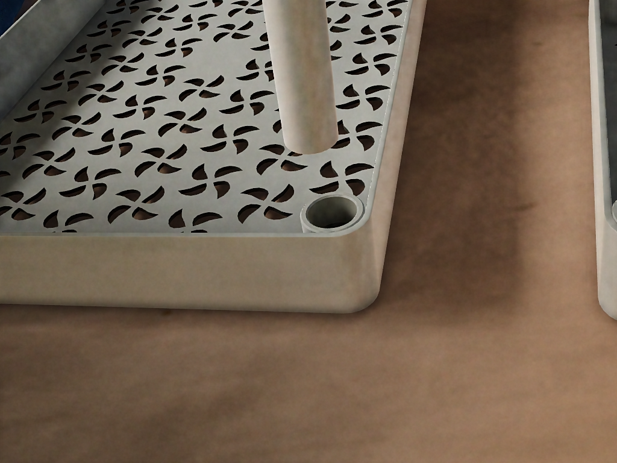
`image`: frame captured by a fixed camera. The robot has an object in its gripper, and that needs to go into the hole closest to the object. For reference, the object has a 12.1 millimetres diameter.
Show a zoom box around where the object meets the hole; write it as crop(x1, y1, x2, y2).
crop(180, 0, 500, 320)
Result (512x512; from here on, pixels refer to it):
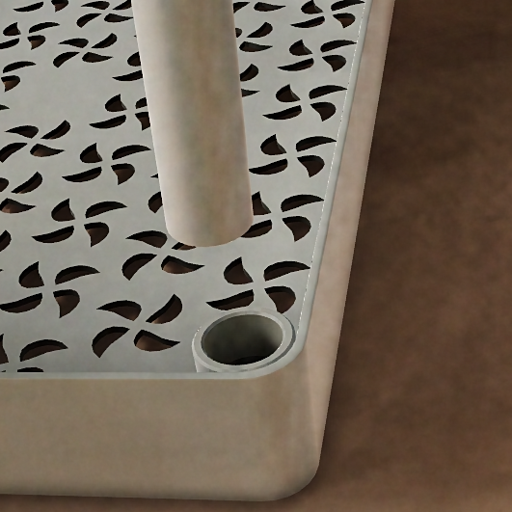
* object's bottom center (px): (210, 222)
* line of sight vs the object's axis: 56°
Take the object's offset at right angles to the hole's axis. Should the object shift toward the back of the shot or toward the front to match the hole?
Toward the back
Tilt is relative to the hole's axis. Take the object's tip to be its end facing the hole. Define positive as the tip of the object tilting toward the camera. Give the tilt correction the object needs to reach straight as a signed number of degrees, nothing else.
2
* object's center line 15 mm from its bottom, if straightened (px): (191, 127)
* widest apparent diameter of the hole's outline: 79 px
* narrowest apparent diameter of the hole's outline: 49 px
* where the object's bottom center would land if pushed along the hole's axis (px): (235, 355)
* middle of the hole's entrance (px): (242, 337)
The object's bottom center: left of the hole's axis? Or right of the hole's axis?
left
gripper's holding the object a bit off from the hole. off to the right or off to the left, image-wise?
to the left
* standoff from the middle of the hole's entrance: 24.2 mm
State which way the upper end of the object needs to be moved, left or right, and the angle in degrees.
Left, 3 degrees
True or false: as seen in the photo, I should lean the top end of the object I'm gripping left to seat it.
True
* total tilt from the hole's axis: 3°
